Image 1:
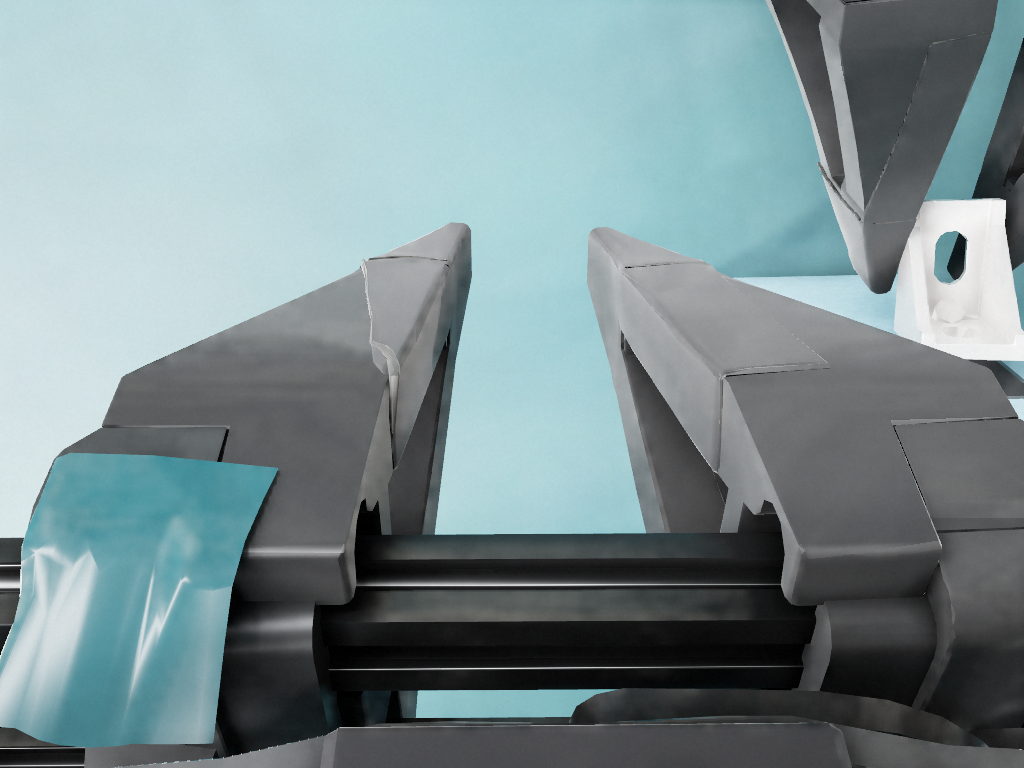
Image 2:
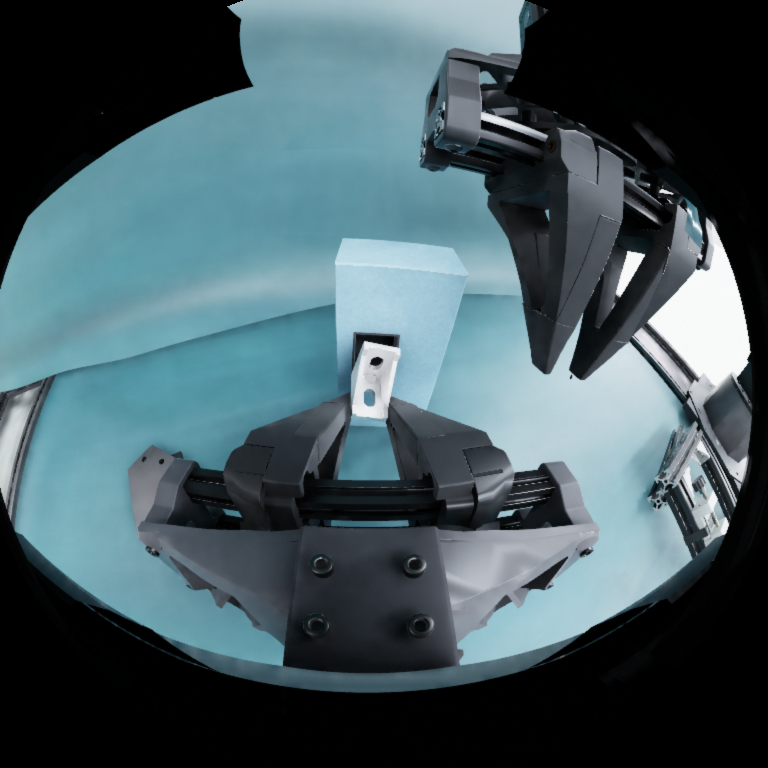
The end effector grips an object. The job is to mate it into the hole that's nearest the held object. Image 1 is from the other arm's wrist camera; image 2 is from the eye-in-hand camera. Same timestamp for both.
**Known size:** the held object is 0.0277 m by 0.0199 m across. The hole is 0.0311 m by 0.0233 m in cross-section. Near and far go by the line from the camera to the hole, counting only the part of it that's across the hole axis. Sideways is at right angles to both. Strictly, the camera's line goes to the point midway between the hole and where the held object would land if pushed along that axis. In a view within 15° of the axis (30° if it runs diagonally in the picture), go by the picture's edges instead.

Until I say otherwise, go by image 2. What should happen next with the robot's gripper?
Swing the object's back end 7.6° toward the camera, pivoting on its leading end. Twist it 11.5° counterclockwise, as seen from its back end. Move the object 3 mm away from the camera. Then push it straight in.

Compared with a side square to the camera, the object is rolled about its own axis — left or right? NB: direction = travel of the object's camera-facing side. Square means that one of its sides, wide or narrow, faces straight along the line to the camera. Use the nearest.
Right

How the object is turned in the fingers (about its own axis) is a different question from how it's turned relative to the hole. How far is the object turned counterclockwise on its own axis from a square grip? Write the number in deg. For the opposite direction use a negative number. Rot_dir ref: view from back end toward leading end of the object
-13.9

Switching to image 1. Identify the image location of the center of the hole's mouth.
(947, 367)

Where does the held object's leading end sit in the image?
(956, 344)

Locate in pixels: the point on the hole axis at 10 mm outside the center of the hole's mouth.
(954, 321)

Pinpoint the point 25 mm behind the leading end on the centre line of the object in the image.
(966, 218)

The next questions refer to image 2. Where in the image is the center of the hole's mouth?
(374, 357)

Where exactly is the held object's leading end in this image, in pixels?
(374, 361)

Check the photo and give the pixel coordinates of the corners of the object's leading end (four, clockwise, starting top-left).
(362, 340), (401, 348), (385, 378), (351, 373)

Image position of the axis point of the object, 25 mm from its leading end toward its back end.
(374, 402)

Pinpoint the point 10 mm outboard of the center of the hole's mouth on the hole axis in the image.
(374, 370)

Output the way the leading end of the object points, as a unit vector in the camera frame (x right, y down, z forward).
[-0.02, -0.83, 0.56]

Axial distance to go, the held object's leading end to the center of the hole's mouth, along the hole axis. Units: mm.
6 mm

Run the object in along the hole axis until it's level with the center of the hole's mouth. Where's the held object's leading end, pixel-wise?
(375, 353)

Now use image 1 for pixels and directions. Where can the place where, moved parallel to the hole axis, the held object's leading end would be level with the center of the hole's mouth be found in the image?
(952, 372)

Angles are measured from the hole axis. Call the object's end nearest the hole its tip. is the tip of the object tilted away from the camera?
no

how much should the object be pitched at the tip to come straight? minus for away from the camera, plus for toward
-6.6°
